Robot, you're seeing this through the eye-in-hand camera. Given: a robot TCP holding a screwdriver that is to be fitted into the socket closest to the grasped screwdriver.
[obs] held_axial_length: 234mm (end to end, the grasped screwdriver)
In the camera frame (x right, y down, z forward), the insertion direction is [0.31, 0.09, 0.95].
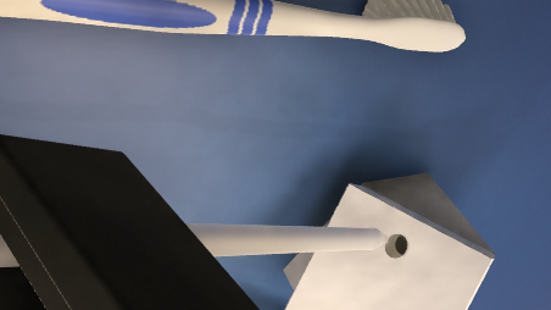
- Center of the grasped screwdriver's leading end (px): (385, 238)
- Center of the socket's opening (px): (396, 246)
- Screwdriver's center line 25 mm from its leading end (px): (349, 238)
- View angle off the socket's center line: 9°
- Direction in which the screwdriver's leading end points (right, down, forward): [0.50, 0.10, 0.86]
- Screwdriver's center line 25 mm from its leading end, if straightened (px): (368, 241)
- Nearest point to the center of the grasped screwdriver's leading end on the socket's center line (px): (392, 246)
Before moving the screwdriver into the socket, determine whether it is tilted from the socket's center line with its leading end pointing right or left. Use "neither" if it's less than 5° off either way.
Right
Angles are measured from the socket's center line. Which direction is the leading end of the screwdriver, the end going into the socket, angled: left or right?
right
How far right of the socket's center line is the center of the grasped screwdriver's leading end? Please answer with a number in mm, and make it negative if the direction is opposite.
-2.1
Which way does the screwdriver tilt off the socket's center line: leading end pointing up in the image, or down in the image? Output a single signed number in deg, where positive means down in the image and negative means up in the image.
1
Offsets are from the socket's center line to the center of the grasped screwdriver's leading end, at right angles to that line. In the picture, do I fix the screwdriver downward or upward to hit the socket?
Fix it downward in the picture.
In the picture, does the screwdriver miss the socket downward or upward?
It misses upward in the picture.
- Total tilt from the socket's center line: 12°
